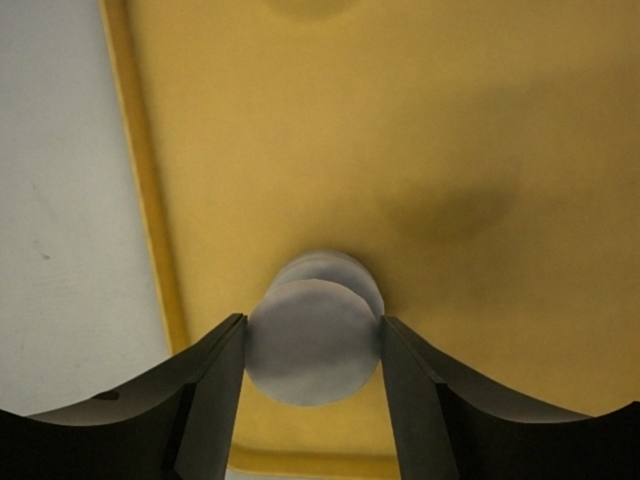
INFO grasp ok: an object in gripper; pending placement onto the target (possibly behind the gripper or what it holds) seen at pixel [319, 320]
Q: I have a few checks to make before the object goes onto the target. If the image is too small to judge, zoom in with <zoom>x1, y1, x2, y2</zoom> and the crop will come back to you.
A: <zoom>200, 200, 450, 450</zoom>
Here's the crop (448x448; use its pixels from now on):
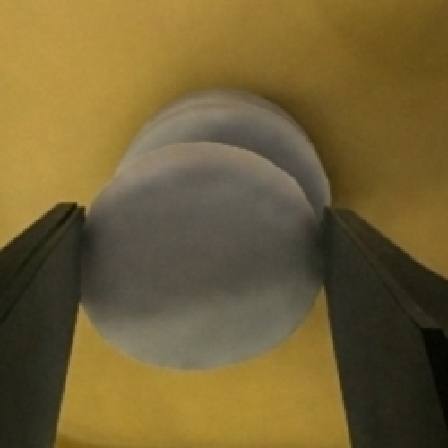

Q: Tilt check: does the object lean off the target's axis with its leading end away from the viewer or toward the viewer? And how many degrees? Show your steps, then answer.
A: Leading end at (199, 253)
10 mm back along its center line: (201, 283)
If it were straight, that would be at (191, 277)
The difference has a component of 2.8 px away from the viewer
At about 4.35 px/mm, that's 2.8 / 4.35 = 0.6 mm
Its back end leans asin(0.6 / 10) = 3° that way, so its leading end points toward the viewer
Answer: 3° toward

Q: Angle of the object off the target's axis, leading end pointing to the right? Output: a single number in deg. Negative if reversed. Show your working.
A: Leading end at (199, 253)
10 mm back along its center line: (201, 283)
If it were straight, that would be at (191, 277)
The difference has a component of 11.7 px to the right
At about 4.94 px/mm, that's 11.7 / 4.94 = 2.4 mm
Its back end leans asin(2.4 / 10) = 14° that way, so its leading end points to the left
Answer: -14
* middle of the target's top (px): (213, 215)
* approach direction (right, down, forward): [0.15, -0.24, 0.96]
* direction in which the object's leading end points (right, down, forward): [-0.06, -0.37, 0.93]
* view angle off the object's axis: 36°
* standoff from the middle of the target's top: 20.0 mm
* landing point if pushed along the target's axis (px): (213, 213)
